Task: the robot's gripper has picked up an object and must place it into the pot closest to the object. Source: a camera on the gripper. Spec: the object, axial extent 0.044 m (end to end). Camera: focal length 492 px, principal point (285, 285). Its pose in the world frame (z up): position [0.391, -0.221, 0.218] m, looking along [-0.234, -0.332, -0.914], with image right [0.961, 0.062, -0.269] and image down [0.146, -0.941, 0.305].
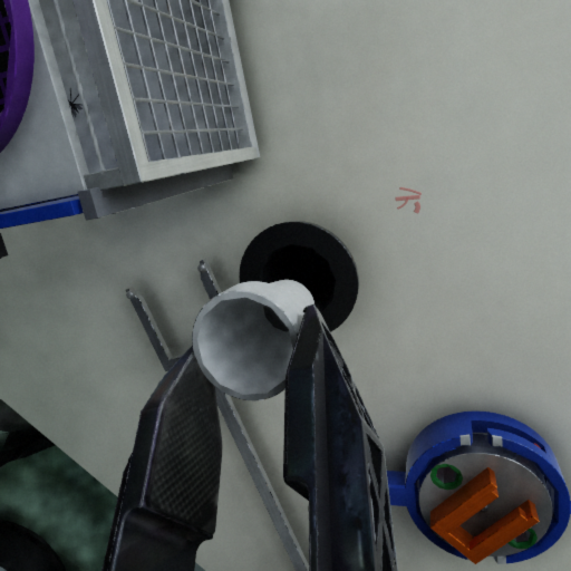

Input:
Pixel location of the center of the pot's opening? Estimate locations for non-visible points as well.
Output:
(296, 282)
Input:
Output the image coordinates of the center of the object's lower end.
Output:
(288, 306)
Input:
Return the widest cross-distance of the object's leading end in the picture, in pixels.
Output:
56
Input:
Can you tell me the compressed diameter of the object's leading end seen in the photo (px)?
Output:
51
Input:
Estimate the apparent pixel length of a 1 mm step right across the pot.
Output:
2.4
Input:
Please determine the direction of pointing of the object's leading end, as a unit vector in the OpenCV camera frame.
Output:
[0.29, -0.22, 0.93]
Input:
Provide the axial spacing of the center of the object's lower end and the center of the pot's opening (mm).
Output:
22.1
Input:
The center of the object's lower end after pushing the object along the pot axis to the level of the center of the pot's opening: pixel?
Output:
(302, 287)
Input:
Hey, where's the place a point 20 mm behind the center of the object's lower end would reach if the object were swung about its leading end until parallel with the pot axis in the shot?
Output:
(272, 327)
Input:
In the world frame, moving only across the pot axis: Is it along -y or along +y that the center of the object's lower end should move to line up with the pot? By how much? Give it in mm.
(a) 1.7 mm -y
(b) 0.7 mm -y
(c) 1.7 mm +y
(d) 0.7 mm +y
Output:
c
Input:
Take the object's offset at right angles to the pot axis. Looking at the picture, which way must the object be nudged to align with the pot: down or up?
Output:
Up
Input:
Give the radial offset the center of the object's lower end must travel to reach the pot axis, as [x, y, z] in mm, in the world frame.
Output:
[-2.7, 1.7, 0.0]
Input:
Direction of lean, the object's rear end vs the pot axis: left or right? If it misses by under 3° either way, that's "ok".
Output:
ok
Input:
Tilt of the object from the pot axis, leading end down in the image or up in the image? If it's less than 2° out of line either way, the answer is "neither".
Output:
Down
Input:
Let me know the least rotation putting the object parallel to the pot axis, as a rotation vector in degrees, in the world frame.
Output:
[5, 2, 0]
